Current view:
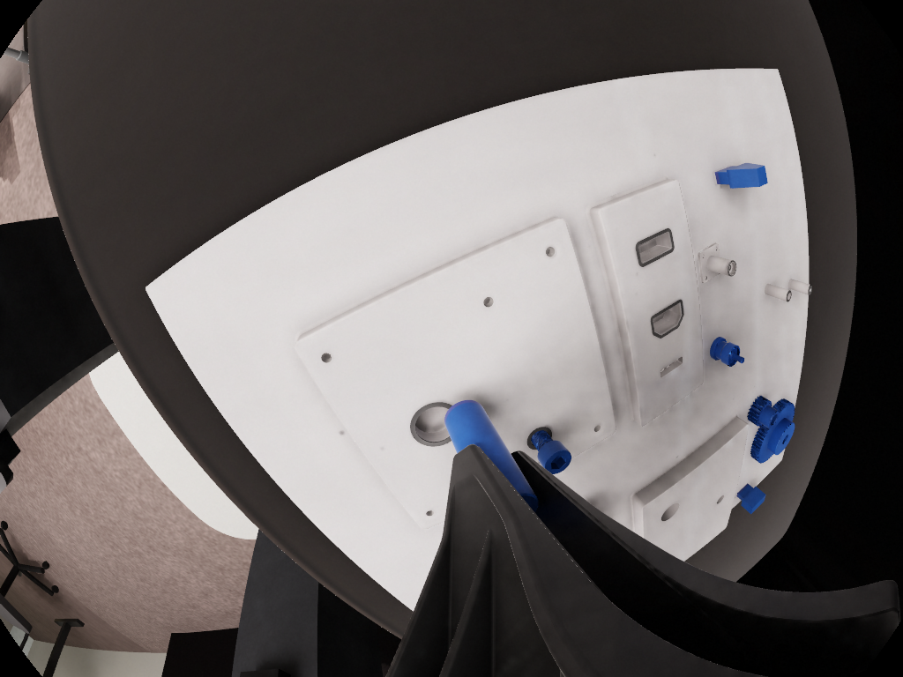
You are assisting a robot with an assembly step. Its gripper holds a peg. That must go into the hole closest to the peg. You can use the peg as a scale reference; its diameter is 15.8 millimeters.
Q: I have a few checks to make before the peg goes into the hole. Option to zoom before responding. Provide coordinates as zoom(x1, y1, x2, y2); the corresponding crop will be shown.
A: zoom(390, 350, 560, 520)
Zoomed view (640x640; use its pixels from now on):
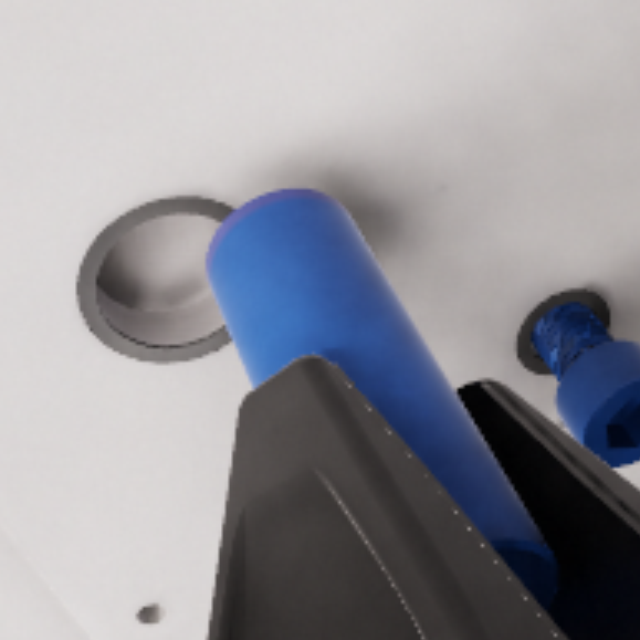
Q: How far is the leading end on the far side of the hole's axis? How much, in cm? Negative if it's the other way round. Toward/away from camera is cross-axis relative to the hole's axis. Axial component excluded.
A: -0.37
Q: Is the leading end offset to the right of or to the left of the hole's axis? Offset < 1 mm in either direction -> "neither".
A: right
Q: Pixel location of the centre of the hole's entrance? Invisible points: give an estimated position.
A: (175, 283)
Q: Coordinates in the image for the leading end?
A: (280, 251)
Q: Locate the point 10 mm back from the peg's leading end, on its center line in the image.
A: (309, 310)
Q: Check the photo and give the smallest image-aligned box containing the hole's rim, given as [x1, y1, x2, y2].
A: [95, 214, 253, 349]
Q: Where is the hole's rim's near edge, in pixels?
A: (148, 220)
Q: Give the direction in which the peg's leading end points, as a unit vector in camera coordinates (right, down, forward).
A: [-0.25, -0.39, 0.88]
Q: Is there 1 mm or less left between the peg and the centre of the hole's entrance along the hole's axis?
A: no
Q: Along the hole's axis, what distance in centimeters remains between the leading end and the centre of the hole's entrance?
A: 0.71 cm
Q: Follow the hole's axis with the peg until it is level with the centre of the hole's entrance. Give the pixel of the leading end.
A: (263, 216)
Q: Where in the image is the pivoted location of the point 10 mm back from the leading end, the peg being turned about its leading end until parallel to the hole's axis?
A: (306, 304)
